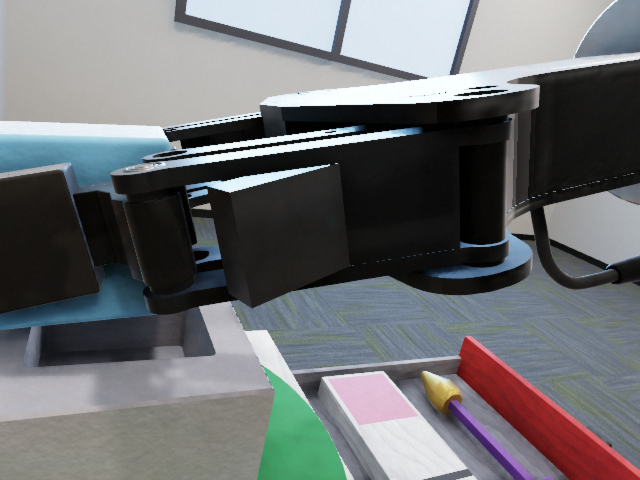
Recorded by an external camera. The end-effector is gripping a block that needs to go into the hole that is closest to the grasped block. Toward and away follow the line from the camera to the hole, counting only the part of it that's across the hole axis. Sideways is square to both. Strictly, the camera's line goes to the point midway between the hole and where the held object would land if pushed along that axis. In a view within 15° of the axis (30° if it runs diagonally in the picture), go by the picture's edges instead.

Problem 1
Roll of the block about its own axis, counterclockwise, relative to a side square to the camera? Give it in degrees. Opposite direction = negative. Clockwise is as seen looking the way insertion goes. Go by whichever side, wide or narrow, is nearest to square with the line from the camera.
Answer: -7
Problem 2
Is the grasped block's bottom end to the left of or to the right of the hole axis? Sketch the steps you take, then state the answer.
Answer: Lower end at (89, 289), hole at (123, 315)
Gap along the axis ≈ 5.7 mm
Pushed straight in, it lands at (88, 315)
Its miss has a component of 35.7 px left
Scale that way ≈ 5.58 px/mm
Offset = 35.7 / 5.58 = 6.4 mm
So: Left
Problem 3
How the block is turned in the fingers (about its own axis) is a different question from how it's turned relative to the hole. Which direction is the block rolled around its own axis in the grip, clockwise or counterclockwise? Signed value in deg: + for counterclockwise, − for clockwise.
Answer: 2
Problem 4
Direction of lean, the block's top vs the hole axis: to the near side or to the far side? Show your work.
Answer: Lower end at (89, 289)
20 mm back along its center line: (79, 185)
If it were straight, that would be at (95, 188)
The difference has a component of 2.6 px to the far side
At about 1.54 px/mm, that's 2.6 / 1.54 = 1.7 mm
Its top leans asin(1.7 / 20) = 5° that way, so its lower end points to the near side
So: Far side
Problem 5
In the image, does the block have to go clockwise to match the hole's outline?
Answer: No.
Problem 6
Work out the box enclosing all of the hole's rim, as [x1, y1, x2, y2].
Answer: [21, 281, 217, 368]
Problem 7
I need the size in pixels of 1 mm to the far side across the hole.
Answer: 2.5
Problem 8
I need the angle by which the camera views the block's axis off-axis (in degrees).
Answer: 68
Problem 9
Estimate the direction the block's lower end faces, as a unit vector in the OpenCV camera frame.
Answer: [-0.06, 0.96, 0.29]
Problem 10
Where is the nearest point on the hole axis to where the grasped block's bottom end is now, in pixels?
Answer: (125, 290)
